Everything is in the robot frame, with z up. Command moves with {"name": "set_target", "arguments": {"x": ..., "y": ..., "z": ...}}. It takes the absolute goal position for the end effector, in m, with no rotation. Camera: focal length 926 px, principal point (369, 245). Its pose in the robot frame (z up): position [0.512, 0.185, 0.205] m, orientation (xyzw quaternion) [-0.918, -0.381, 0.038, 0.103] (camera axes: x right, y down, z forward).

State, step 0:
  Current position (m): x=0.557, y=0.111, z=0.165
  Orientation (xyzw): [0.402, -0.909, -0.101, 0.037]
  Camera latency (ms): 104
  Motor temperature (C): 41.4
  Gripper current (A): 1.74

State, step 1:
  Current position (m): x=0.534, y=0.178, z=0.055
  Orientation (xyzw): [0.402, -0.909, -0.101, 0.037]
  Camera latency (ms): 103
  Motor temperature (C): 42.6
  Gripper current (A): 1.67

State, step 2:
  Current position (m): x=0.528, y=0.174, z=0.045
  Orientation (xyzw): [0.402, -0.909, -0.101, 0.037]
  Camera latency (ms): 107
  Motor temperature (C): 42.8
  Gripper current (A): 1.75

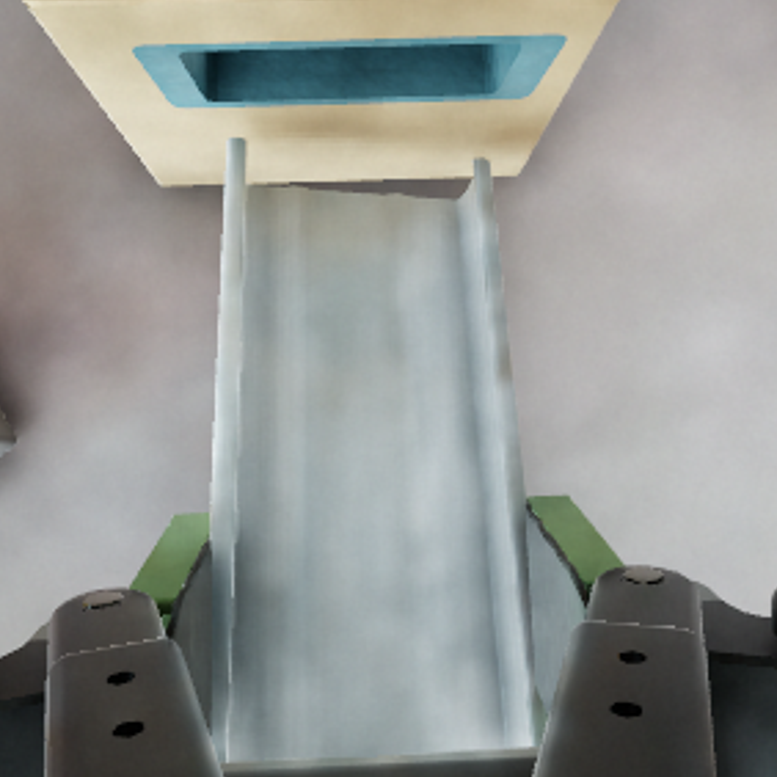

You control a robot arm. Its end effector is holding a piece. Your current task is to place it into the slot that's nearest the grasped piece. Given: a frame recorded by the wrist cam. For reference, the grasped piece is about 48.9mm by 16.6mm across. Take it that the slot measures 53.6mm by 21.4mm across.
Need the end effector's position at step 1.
x=0.534, y=0.178, z=0.055
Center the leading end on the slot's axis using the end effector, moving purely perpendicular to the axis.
{"name": "set_target", "arguments": {"x": 0.528, "y": 0.174, "z": 0.069}}
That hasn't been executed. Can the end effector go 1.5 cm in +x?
{"name": "set_target", "arguments": {"x": 0.543, "y": 0.174, "z": 0.045}}
